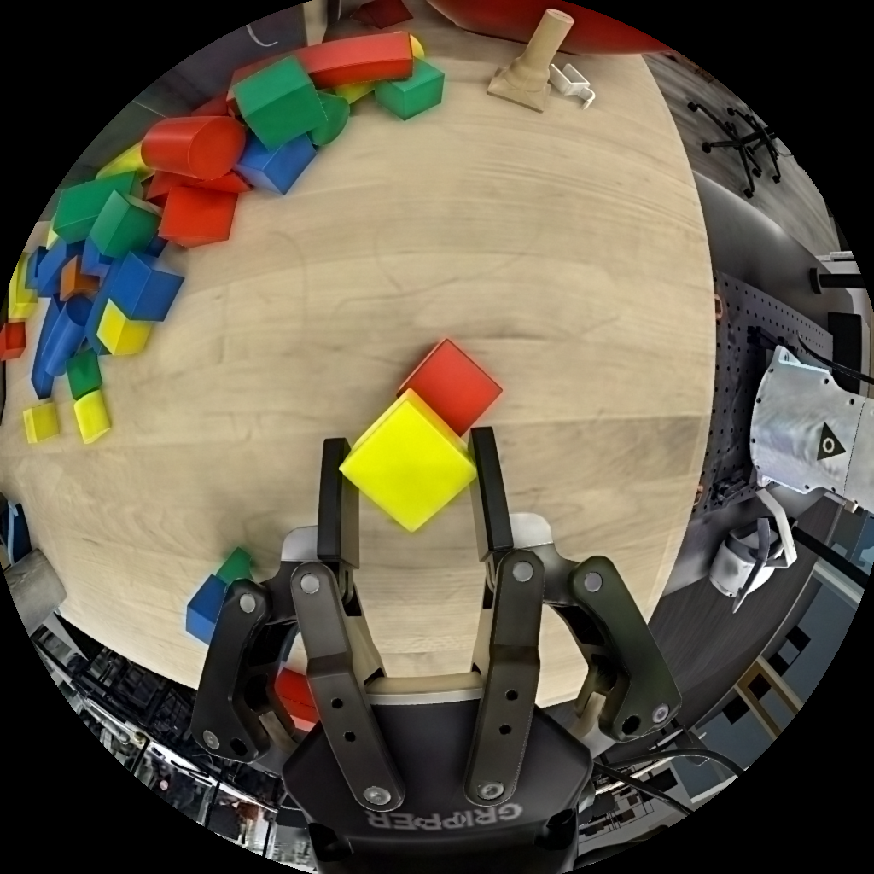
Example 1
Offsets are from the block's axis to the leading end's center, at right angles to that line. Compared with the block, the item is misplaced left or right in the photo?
Left
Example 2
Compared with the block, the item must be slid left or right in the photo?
Right
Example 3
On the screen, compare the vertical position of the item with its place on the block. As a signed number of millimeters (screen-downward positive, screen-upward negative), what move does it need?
-17.9 mm
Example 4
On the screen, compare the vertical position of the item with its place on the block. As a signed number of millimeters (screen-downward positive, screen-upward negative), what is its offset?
+17.9 mm
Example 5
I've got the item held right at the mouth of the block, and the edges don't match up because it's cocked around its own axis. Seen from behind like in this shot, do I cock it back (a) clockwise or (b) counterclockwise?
b
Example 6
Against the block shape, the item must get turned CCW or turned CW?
CCW
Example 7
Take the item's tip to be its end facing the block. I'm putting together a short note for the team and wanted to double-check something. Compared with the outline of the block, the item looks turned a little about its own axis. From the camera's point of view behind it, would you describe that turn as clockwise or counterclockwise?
Clockwise
